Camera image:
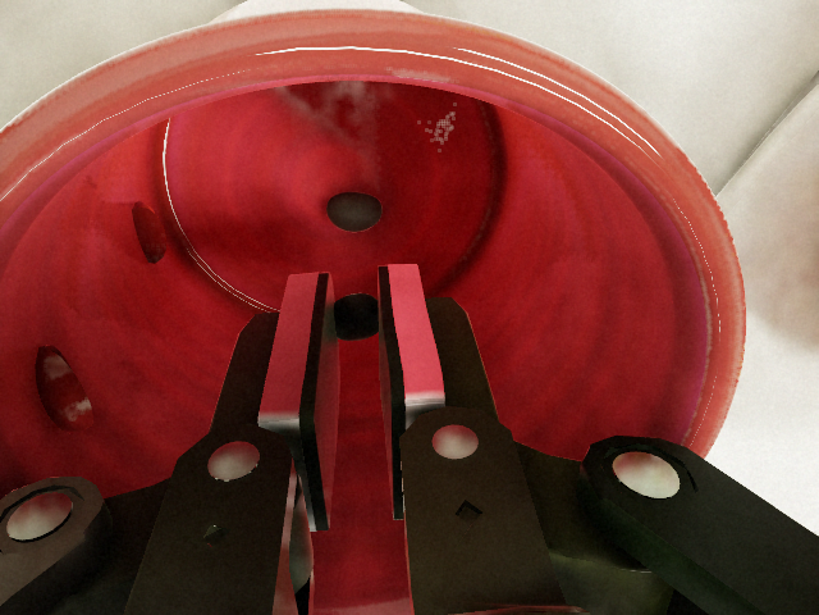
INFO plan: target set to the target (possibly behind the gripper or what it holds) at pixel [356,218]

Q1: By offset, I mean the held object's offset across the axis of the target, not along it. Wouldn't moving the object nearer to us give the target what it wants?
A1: Yes

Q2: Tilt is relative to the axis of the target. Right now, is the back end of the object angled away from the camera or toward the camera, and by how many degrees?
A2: Away from the camera, 9 degrees

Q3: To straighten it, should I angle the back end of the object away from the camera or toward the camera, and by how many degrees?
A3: Toward the camera, 9 degrees

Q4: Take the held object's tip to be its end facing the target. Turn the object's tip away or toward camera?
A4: away

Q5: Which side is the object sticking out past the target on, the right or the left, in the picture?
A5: left

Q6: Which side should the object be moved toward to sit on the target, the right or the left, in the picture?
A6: right
